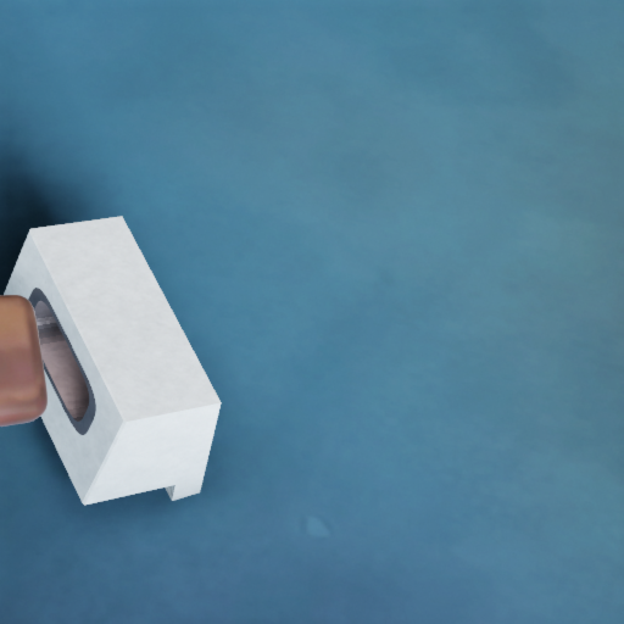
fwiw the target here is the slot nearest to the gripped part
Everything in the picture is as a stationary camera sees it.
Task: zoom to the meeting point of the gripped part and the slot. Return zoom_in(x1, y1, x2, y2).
zoom_in(0, 220, 230, 450)
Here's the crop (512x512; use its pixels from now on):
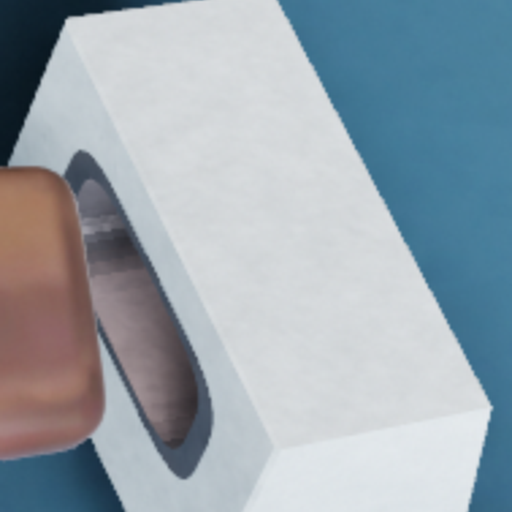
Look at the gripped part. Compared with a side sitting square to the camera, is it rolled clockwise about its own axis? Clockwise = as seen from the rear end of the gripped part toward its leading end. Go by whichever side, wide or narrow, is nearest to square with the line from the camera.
No
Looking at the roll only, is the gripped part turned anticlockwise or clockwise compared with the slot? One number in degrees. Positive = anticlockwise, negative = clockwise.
-23
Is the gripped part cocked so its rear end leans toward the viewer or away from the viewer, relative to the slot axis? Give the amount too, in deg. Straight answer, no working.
8° away
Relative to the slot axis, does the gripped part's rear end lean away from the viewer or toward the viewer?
Away
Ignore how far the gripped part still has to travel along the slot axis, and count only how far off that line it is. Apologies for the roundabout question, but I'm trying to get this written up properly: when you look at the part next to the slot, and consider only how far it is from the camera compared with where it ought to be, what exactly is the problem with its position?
It's too close to the camera
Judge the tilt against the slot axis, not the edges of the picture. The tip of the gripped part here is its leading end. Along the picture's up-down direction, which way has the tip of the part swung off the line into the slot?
Downward
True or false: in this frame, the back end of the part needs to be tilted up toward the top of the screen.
False
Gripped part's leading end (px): [85, 305]
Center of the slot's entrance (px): [131, 313]
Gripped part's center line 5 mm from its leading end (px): [47, 308]
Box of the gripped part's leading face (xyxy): [58, 176, 112, 434]
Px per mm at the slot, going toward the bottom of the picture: 7.8
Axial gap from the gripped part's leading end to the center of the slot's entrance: 11.5 mm
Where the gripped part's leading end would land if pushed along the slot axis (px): [166, 291]
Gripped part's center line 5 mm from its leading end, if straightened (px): [49, 311]
